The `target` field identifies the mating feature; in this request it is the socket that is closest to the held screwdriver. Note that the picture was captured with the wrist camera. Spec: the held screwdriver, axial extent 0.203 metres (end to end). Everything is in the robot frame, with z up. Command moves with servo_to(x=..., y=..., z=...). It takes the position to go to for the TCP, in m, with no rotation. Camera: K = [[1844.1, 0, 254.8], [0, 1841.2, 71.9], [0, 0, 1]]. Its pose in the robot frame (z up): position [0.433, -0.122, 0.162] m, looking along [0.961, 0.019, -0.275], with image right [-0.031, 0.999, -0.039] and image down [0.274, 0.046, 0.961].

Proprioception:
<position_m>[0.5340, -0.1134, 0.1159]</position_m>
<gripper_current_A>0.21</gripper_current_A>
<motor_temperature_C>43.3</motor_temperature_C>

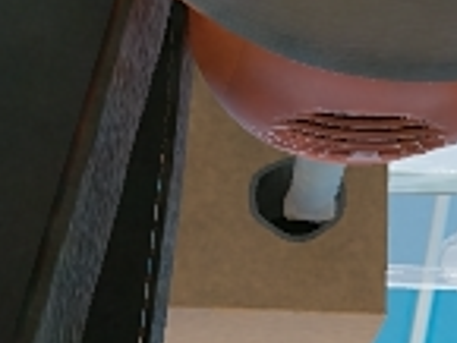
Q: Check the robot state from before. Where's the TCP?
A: [0.5340, -0.1134, 0.1159]
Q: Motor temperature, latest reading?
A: 43.3 C
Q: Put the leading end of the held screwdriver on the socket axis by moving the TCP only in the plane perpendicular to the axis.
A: servo_to(x=0.5340, y=-0.1147, z=0.1131)
